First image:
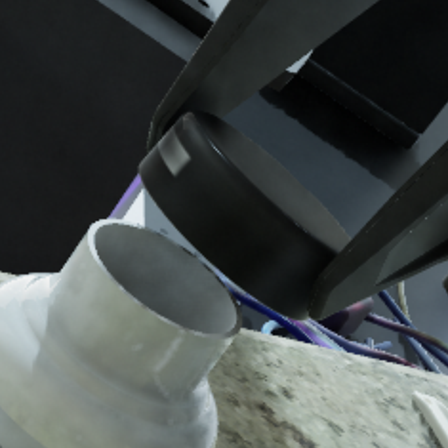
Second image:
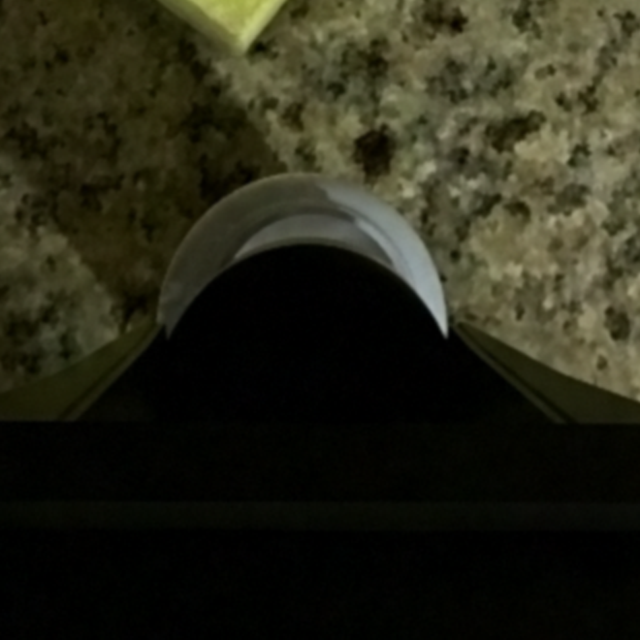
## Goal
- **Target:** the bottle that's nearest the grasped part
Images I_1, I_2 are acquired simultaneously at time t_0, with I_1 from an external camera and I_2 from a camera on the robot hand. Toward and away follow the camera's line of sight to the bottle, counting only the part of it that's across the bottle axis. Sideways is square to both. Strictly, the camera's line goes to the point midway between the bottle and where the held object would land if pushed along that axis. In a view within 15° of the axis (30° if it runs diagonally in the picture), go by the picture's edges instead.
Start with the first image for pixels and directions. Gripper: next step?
Tilt the grasped part's rear end 8° left and 10° toward the camera, pivoting on its leading end. Move the grasped part 4.6 mm left and 8.8 mm toward the camera. Then guide it straight on.
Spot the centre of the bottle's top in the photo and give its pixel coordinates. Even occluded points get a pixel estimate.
(165, 277)
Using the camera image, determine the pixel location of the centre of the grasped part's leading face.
(222, 242)
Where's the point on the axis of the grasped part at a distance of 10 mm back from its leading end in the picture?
(261, 201)
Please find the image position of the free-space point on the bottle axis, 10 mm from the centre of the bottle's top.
(196, 233)
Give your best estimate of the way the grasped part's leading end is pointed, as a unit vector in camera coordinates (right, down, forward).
[-0.64, 0.71, 0.29]
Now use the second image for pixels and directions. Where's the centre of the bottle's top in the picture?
(312, 313)
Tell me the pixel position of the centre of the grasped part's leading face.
(307, 385)
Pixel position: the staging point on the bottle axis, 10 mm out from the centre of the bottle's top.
(316, 309)
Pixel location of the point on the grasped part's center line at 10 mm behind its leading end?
(306, 402)
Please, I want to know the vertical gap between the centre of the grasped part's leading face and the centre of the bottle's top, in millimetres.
8.0
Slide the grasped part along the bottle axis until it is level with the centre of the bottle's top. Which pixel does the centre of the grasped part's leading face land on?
(303, 385)
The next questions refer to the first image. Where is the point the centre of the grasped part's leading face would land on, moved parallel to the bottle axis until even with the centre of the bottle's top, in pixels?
(198, 276)
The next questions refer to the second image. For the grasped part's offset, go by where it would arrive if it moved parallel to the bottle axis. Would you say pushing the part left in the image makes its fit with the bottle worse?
Yes
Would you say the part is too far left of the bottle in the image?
Yes
